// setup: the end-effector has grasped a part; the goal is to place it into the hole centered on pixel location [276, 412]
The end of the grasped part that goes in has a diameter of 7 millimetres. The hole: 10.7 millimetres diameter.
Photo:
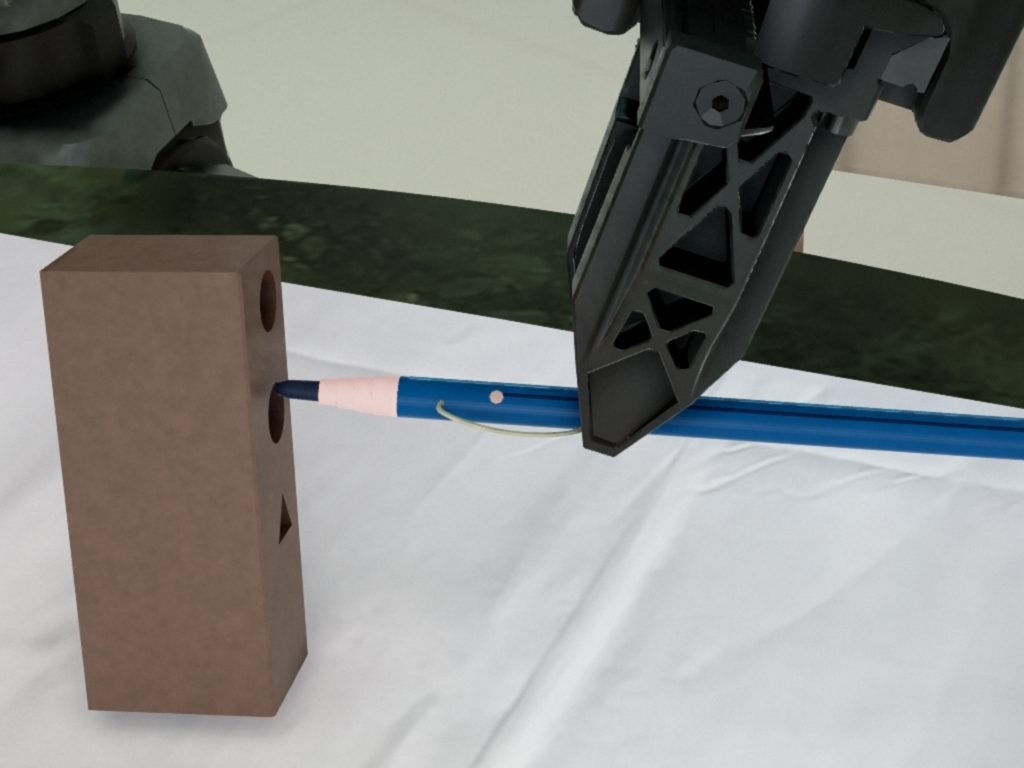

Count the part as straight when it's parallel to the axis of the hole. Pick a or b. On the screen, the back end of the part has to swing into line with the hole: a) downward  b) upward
b
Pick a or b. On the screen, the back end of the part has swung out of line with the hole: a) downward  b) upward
a
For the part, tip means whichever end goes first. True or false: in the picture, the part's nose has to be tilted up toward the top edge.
False
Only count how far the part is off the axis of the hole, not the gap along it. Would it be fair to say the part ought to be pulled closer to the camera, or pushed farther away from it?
pushed
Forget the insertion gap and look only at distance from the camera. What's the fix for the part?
Move it away from the camera.
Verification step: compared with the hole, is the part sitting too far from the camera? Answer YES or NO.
NO
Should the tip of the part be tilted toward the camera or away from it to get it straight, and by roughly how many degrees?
Away from the camera, 5°
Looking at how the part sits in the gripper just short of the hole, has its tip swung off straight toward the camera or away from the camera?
Its tip has swung 5° toward the camera.
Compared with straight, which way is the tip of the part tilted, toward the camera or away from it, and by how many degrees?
Toward the camera, 5°
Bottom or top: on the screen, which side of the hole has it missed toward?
top
